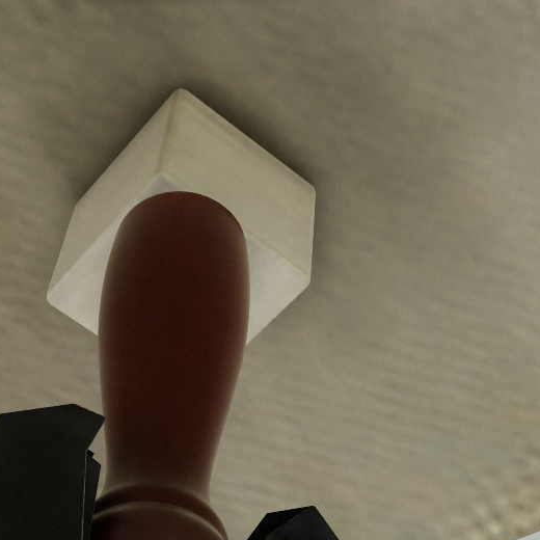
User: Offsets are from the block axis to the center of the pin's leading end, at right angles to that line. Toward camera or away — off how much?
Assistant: 14.5 mm toward the camera.

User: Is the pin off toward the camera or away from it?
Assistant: toward

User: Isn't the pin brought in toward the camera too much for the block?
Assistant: Yes
